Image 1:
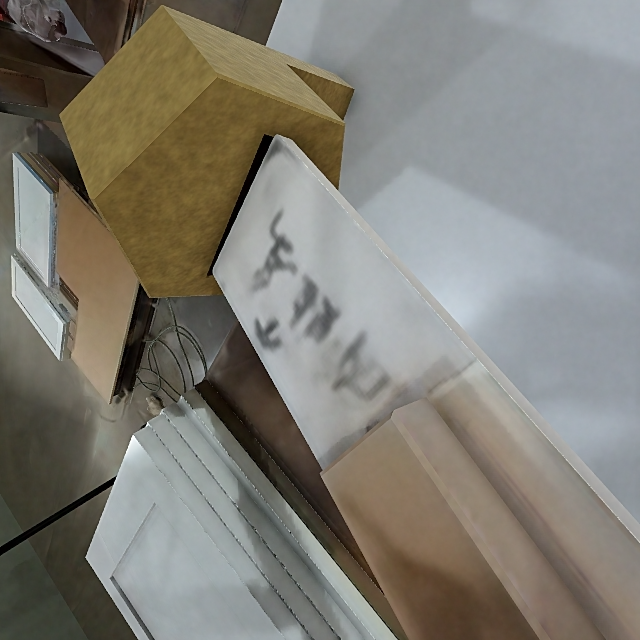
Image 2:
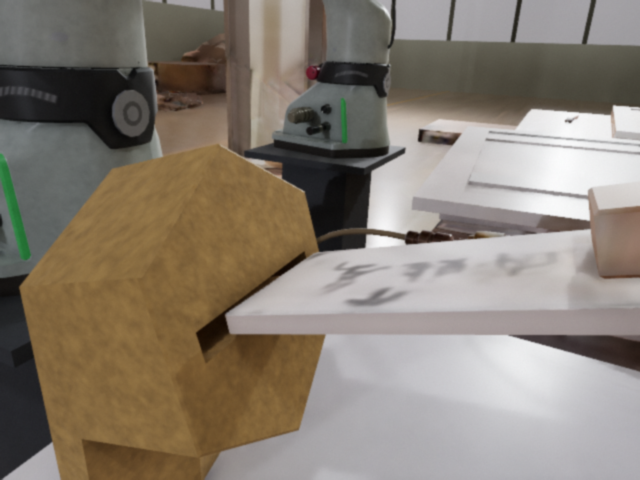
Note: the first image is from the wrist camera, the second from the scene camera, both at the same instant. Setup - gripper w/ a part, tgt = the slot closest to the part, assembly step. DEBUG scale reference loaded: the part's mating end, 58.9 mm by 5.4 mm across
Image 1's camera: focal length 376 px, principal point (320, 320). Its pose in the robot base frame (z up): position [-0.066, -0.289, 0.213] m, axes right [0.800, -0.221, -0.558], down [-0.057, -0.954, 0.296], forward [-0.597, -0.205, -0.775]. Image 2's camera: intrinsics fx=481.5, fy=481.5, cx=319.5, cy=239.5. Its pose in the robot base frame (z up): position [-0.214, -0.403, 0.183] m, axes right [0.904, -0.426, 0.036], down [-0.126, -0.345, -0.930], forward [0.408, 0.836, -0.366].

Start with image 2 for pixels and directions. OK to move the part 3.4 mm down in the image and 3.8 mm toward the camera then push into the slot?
Not yet. Turn the part 3° counterclockwise, as seen from its back end. Then make that move, and guide it straight in.
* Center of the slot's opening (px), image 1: (241, 216)
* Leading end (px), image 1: (246, 210)
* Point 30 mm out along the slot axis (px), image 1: (277, 273)
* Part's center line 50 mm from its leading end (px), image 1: (315, 313)
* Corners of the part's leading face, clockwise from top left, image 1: (275, 132), (289, 137), (223, 270), (211, 270)
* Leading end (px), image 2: (277, 286)
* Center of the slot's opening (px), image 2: (263, 297)
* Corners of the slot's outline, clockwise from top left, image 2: (195, 332), (304, 250), (310, 273), (205, 364)
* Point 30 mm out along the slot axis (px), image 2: (349, 294)
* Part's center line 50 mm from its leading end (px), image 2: (431, 279)
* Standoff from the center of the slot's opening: 2.9 mm
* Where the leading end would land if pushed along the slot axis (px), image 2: (269, 287)
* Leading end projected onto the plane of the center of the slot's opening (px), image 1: (242, 205)
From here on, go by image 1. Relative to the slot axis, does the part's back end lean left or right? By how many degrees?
Right, 1°
